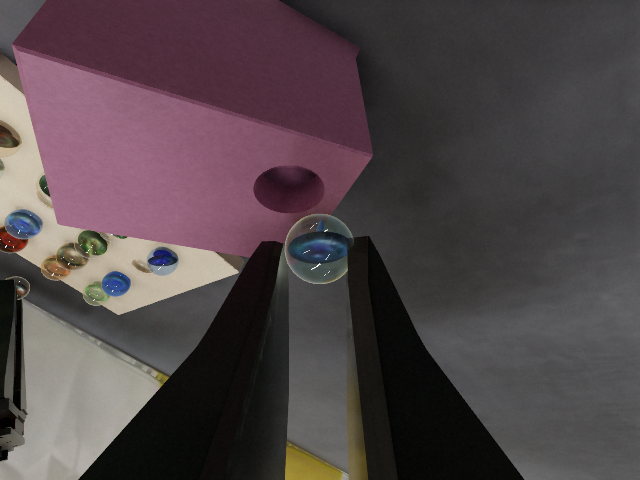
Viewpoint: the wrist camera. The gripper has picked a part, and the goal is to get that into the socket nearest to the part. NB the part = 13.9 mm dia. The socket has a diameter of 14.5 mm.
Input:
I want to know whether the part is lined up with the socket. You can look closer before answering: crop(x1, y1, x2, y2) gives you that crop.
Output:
crop(230, 140, 410, 320)
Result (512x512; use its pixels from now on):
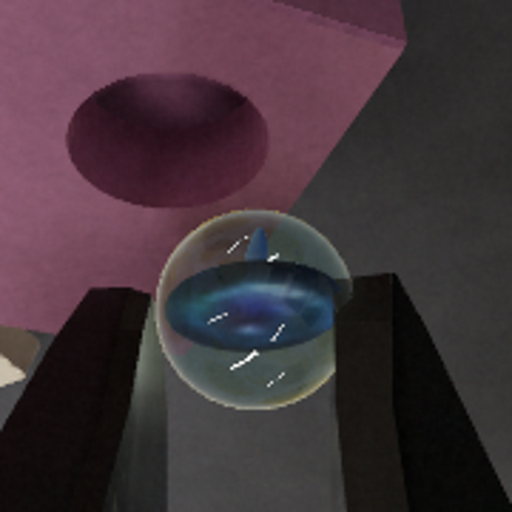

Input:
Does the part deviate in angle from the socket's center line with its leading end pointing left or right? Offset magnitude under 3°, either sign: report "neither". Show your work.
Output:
Leading end at (250, 227)
10 mm back along its center line: (258, 348)
If it were straight, that would be at (256, 345)
The difference has a component of 1.5 px right
At about 14.7 px/mm, that's 1.5 / 14.7 = 0.1 mm
Its rear end leans asin(0.1 / 10) = 1° that way, so its leading end points left
Answer: neither

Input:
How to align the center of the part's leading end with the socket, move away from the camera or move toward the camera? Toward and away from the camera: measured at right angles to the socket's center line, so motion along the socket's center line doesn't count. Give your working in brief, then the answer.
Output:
Leading end at (250, 227), socket at (168, 146)
Gap along the axis ≈ 4.4 mm
Pushed straight in, it lands at (247, 181)
Its miss has a component of 37.3 px away from the camera
Scale that way ≈ 8.89 px/mm
Offset = 37.3 / 8.89 = 4.2 mm
Answer: Toward

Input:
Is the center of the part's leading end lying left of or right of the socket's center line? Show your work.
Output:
Leading end at (250, 227), socket at (168, 146)
Gap along the axis ≈ 4.4 mm
Pushed straight in, it lands at (247, 181)
Its miss has a component of 77.9 px right
Scale that way ≈ 13.58 px/mm
Offset = 77.9 / 13.58 = 5.7 mm
Answer: Right

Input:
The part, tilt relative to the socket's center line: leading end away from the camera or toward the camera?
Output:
Toward
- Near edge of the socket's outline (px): (163, 72)
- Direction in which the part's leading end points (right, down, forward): [-0.06, -0.85, 0.53]
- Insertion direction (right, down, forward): [-0.05, -0.83, 0.56]
